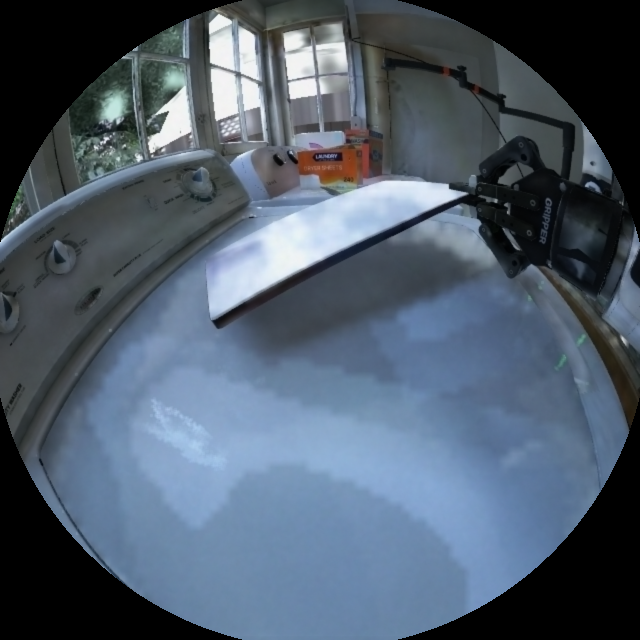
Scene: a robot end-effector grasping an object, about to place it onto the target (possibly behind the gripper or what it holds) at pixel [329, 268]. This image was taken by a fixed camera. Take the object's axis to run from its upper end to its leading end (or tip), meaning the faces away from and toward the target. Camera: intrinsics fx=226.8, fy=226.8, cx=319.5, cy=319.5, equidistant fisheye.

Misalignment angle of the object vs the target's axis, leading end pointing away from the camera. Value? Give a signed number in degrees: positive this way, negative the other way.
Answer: -1
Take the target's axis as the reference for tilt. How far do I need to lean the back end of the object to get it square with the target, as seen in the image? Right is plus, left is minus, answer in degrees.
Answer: 13°
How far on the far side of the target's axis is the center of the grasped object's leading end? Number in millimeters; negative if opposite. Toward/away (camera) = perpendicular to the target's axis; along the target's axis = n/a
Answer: 33.4
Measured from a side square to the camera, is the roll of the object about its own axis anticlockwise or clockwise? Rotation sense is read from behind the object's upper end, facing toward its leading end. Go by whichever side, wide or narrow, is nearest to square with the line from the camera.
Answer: anticlockwise
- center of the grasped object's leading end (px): (342, 217)
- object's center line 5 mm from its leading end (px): (341, 213)
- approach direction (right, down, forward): [0.08, 0.75, 0.66]
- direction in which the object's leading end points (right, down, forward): [0.30, 0.73, 0.62]
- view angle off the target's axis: 62°
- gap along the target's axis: 37.6 mm
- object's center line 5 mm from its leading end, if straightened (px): (342, 213)
